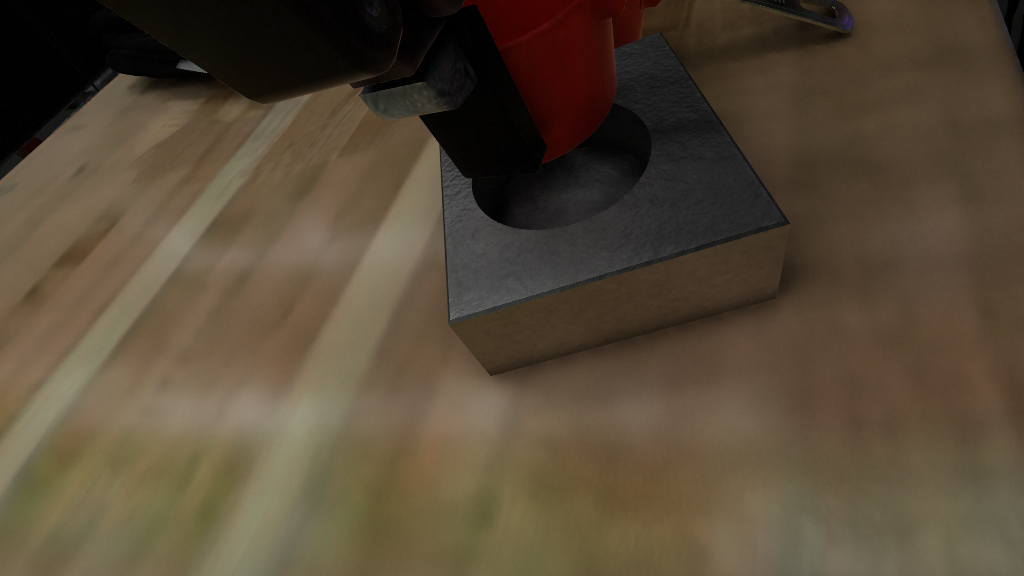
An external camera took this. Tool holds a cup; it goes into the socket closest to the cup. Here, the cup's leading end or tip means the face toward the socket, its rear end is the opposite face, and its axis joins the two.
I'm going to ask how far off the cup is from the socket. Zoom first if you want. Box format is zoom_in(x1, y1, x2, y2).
zoom_in(380, 0, 720, 340)
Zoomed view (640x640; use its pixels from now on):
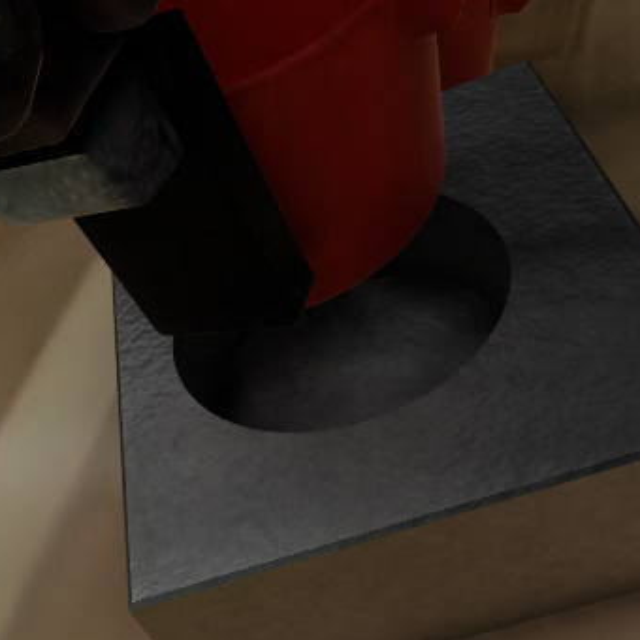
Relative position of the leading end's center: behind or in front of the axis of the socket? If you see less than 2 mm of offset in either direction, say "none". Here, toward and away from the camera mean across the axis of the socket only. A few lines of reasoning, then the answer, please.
Leading end at (277, 203), socket at (332, 299)
Gap along the axis ≈ 12.3 mm
Pushed straight in, it lands at (298, 267)
Its miss has a component of 42.3 px away from the viewer
Scale that way ≈ 3.99 px/mm
Offset = 42.3 / 3.99 = 10.6 mm
Answer: Behind
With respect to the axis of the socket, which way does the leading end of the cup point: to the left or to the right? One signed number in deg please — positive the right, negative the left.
-1
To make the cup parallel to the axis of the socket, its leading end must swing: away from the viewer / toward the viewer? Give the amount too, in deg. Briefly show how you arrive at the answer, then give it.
If it were straight, the cup would be seen about 57° from end-on
It's seen about 53° from end-on
Its rear end leans 57 - 53 = 4° toward the viewer, so its leading end points away from the viewer
Answer: 4 deg toward
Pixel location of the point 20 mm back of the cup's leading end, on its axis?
(238, 83)
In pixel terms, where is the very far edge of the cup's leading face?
(248, 112)
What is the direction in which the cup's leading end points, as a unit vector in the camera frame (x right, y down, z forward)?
[0.28, 0.50, 0.82]
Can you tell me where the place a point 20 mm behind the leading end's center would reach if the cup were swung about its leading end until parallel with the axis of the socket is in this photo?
(234, 77)
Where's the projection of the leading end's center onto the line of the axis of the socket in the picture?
(312, 234)
